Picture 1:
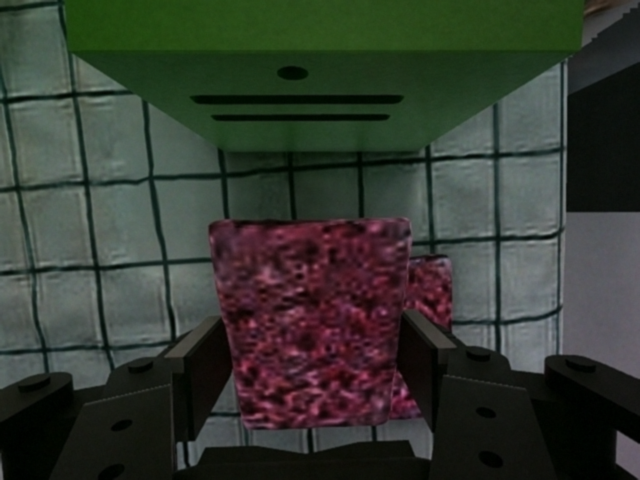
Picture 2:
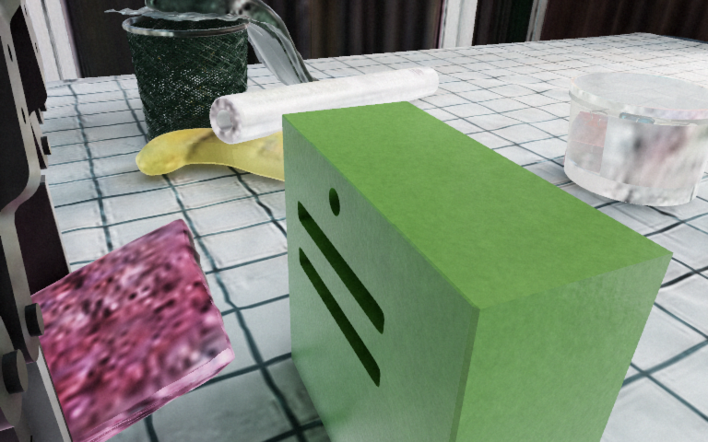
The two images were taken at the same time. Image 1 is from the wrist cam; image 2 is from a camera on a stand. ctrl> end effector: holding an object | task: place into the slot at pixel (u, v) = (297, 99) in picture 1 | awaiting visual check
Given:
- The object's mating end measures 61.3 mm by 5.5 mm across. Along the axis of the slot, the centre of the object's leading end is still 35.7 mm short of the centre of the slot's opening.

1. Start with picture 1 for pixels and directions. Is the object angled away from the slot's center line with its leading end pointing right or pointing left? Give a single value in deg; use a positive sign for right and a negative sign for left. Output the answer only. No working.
-2
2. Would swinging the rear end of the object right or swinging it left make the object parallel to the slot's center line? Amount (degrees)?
Left, 2°
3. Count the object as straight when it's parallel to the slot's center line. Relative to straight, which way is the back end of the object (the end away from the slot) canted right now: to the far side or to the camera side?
Far side
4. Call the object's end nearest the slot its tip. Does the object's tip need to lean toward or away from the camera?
It needs to lean away from the camera.
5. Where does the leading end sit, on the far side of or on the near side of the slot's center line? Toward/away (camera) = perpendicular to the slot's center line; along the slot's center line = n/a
Near side
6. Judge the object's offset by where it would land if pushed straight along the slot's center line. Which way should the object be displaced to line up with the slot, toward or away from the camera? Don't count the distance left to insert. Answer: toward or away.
away
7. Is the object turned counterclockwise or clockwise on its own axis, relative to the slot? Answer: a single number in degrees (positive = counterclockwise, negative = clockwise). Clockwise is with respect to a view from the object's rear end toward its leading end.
-1
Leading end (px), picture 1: [309, 218]
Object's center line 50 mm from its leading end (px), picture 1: [313, 346]
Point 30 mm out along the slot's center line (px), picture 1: [298, 199]
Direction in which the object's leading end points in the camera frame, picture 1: [-0.01, -0.90, -0.44]
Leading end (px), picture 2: [207, 274]
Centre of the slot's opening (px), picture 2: [333, 257]
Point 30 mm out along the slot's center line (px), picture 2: [229, 280]
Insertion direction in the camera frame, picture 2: [0.91, -0.18, 0.37]
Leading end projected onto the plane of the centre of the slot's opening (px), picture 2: [338, 246]
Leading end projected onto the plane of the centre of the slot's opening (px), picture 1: [308, 92]
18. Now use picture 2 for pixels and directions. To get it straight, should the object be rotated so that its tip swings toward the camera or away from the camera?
Away from the camera
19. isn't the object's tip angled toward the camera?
yes
